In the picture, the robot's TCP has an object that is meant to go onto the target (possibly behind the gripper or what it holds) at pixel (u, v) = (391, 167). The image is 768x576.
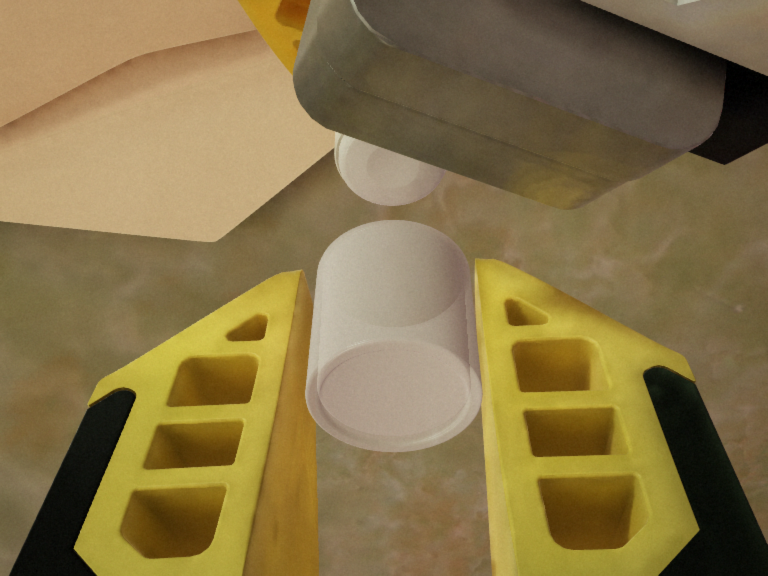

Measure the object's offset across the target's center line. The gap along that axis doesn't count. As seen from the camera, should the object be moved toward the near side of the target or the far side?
near
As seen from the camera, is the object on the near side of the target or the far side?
far
